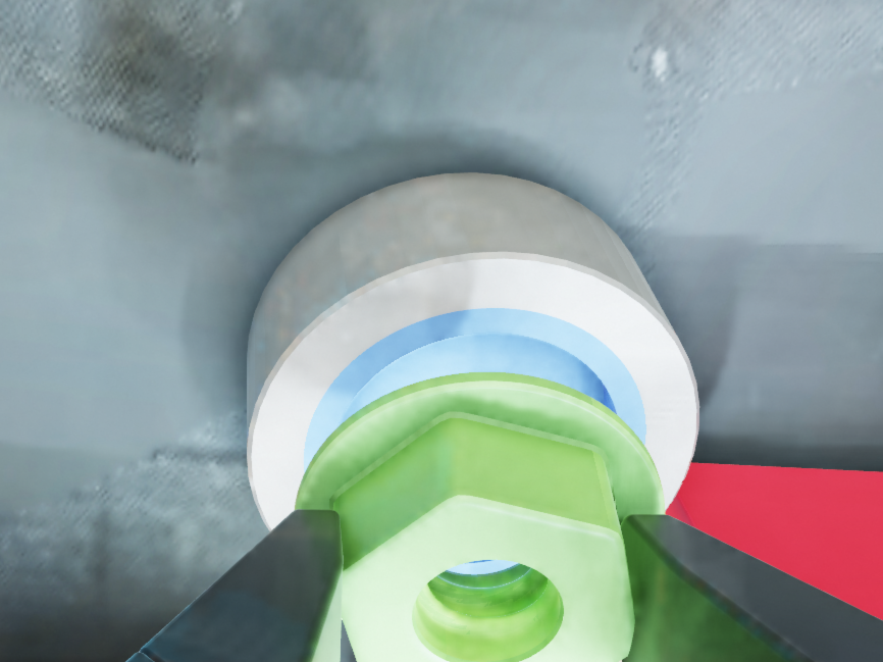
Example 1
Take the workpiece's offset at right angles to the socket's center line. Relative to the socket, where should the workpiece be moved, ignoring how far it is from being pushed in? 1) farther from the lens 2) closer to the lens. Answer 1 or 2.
1

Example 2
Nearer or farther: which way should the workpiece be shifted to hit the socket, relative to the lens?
Farther

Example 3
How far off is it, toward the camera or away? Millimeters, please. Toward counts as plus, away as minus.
+17.7 mm

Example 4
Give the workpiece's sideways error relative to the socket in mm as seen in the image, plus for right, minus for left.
-1.5 mm

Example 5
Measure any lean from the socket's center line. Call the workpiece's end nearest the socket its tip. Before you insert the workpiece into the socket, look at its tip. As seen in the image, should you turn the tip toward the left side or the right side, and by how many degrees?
The left side, 5 degrees

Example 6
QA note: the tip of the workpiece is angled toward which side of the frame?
Right

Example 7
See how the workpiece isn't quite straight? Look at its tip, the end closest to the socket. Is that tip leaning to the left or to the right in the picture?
Right
